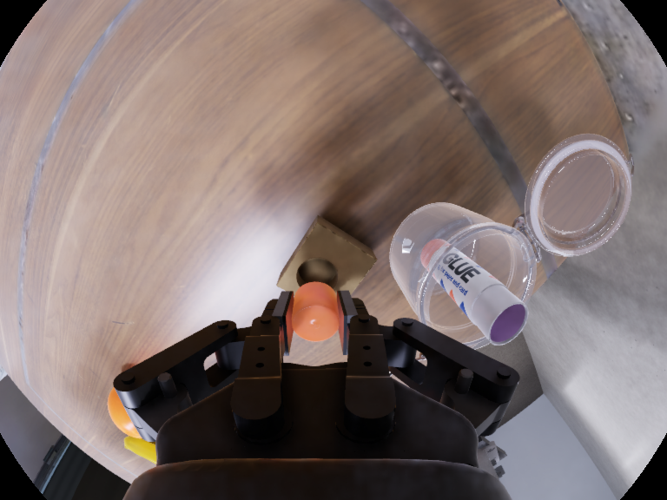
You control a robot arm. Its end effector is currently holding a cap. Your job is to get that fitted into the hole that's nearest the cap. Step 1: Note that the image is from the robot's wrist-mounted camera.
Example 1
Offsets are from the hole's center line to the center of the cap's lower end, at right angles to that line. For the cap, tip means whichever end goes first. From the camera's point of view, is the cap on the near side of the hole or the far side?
The far side.
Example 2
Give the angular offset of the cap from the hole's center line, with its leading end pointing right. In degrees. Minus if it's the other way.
-1
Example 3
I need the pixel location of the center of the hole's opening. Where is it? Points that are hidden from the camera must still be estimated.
(317, 277)
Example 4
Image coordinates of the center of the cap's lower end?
(315, 300)
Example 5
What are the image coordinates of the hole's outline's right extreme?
(337, 277)
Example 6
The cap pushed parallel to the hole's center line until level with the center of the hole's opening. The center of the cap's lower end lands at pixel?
(316, 287)
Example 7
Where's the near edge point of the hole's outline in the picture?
(317, 257)
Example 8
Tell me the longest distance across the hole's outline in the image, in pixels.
42 px
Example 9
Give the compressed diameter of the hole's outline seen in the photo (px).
37 px
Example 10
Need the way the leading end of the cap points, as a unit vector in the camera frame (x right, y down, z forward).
[-0.06, -0.35, 0.93]
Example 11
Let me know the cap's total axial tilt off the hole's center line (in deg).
2°
